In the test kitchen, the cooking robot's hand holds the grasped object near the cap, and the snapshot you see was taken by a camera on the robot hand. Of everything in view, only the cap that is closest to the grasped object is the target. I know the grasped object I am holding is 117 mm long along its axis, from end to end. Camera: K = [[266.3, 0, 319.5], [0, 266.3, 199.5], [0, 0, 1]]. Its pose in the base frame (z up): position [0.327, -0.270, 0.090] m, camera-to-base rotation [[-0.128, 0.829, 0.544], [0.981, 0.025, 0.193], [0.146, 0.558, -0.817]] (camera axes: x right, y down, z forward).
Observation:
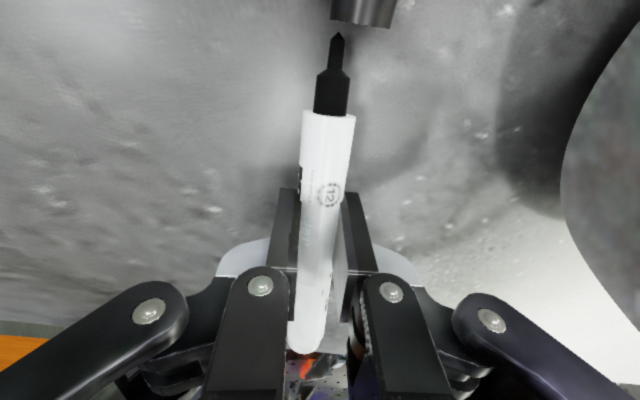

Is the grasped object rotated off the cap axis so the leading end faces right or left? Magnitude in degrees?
2.3 degrees left
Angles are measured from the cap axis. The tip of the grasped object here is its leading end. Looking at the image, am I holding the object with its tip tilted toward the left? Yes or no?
Yes
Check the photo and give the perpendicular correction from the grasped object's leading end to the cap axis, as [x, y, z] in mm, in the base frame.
[0.0, 4.9, 1.1]
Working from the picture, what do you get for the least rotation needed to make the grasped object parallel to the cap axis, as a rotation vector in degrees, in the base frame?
[0, 10, 0]
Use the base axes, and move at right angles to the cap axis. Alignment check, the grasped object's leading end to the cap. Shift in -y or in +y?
+y
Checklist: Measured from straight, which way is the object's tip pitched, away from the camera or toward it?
The tip is pitched 9.6° away from the camera.
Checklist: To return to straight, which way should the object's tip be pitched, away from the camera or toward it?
The tip should be pitched 9.6° toward the camera.
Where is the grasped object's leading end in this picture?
[338, 31]
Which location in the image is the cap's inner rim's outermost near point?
[360, 24]
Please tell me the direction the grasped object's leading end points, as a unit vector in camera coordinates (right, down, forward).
[0.10, -0.91, -0.41]
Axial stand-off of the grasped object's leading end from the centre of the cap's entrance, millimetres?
2 mm
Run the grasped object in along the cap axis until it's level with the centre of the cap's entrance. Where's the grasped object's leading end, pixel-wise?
[340, 21]
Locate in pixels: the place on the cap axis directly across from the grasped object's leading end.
[357, 34]
